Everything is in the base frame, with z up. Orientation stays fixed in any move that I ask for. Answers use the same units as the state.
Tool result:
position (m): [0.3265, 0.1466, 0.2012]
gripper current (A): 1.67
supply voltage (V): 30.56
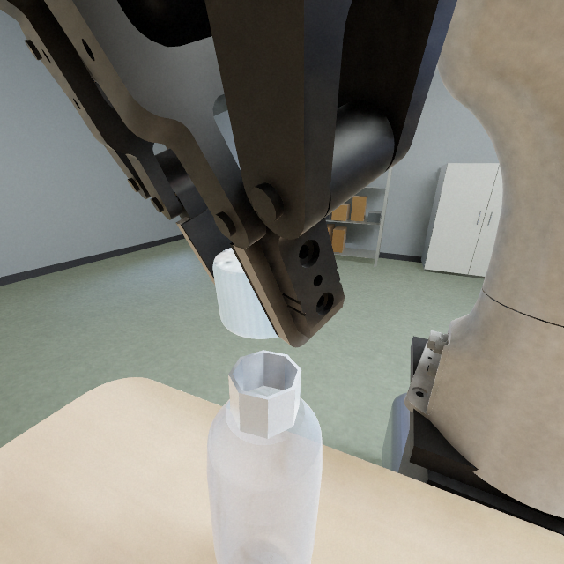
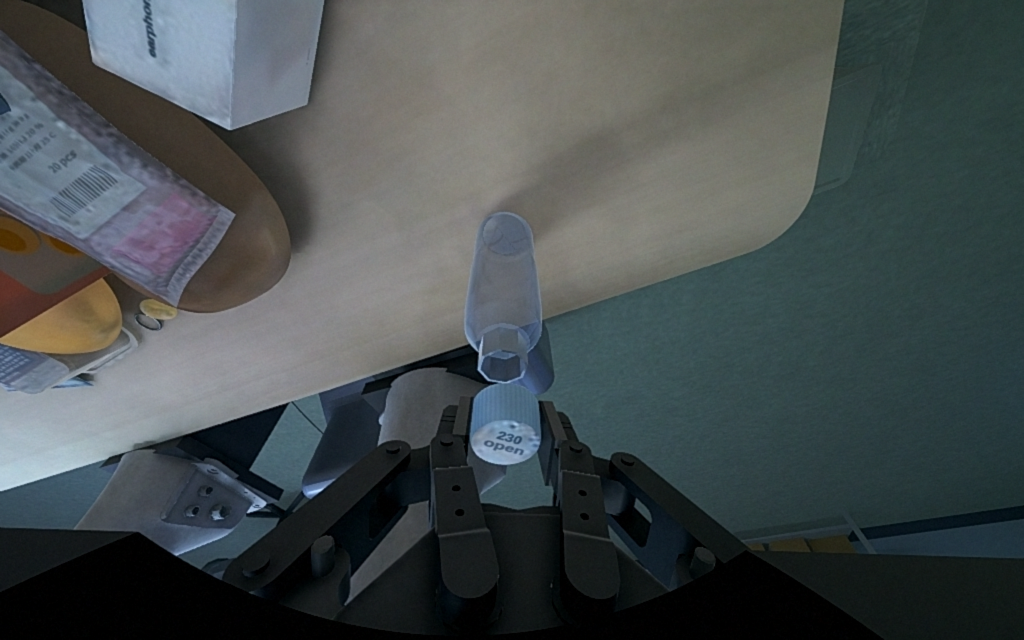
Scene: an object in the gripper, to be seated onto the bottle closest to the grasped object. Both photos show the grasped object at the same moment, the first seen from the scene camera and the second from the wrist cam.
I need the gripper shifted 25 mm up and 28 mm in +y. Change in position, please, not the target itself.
[0.0000, 0.0280, 0.0250]
